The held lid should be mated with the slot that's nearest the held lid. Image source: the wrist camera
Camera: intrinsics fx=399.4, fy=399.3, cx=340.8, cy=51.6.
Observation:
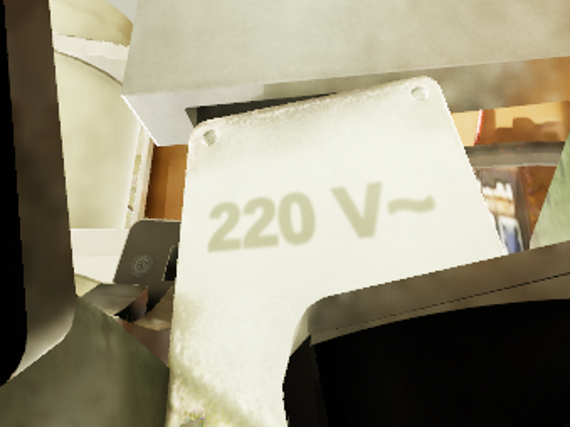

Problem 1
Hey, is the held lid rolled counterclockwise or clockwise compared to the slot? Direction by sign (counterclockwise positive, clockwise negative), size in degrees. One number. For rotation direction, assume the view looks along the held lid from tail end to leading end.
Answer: 11
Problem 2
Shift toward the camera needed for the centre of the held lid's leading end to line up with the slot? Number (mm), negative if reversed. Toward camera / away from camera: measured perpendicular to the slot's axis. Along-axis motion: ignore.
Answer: -1.6
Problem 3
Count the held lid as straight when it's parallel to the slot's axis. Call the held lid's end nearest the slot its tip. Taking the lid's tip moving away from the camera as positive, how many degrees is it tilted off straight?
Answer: 5°
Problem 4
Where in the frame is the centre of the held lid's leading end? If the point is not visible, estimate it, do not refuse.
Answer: x=316, y=109
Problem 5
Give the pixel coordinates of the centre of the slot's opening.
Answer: x=317, y=107
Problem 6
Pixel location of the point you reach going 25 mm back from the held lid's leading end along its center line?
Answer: x=326, y=180
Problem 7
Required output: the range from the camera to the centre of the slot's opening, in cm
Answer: 13.7 cm
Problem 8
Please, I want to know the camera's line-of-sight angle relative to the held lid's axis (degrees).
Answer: 58°
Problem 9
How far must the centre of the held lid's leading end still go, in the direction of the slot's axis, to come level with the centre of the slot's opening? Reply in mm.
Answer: 1.4 mm
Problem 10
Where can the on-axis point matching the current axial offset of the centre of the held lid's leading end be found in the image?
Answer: x=317, y=111
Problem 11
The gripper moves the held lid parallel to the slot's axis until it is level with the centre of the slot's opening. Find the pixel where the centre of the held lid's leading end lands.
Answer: x=315, y=105
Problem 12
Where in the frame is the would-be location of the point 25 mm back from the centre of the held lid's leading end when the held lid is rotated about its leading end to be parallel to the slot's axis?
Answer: x=326, y=183
